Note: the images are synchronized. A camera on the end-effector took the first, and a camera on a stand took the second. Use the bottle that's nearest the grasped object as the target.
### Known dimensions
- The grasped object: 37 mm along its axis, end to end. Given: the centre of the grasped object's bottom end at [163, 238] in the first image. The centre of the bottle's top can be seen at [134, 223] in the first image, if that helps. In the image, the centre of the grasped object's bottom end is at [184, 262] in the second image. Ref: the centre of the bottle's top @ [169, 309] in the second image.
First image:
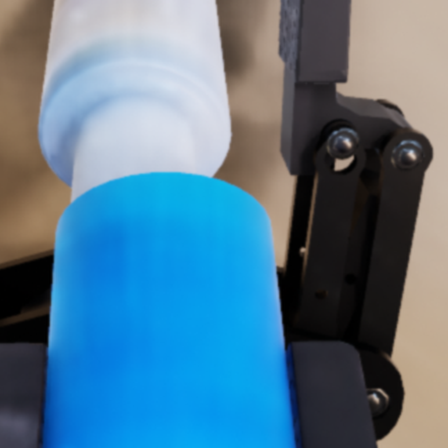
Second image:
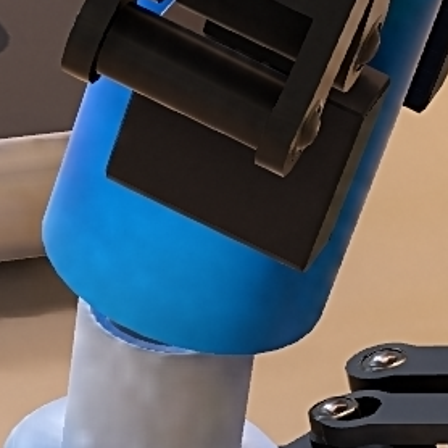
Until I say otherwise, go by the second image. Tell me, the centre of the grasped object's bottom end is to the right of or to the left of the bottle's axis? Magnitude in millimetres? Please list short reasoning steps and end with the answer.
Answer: Leading end at [184, 262], bottle at [169, 309]
Gap along the axis ≈ 2.9 mm
Pushed straight on, it lands at [180, 290]
Its miss has a component of 9.0 px to the right
Scale that way ≈ 11.35 px/mm
Offset = 9.0 / 11.35 = 0.8 mm
Answer: right, 0.8 mm
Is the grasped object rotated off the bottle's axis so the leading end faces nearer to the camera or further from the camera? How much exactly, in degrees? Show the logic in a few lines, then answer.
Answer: Leading end at [184, 262]
10 mm back along its center line: [216, 171]
If it were straight, that would be at [197, 164]
The difference has a component of 3.0 px nearer to the camera
At about 5.61 px/mm, that's 3.0 / 5.61 = 0.5 mm
Its tail end leans asin(0.5 / 10) = 3° that way, so its leading end points further from the camera
Answer: further, 3°
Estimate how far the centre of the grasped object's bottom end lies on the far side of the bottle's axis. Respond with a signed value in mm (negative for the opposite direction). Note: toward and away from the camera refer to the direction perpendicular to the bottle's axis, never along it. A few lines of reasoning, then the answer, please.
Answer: The second image: leading end at [184, 262], bottle at [169, 309]
The first image: leading end at [163, 238], bottle at [134, 223]
Let g be the gap along the axis, d the offset away from the second image's camera, and s the offset to the right in the second image
s ≈ 0.8 mm
In the second image it looks 4.3 mm out along the axis: 0.85 g + 0.52 d = 4.3
In the first image it looks 3.5 mm across the axis (right is positive): 0.95 d + 0.3 s = 3.5
Solving: g = 3.0 mm, d = 3.4 mm
Answer: 3.4
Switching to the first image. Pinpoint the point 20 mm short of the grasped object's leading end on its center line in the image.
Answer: [167, 392]
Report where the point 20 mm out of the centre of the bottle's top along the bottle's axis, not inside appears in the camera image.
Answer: [134, 353]
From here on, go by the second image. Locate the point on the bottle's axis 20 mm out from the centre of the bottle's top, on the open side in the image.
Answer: [195, 110]
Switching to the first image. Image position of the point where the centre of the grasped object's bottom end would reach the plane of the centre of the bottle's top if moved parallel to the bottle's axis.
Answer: [163, 221]
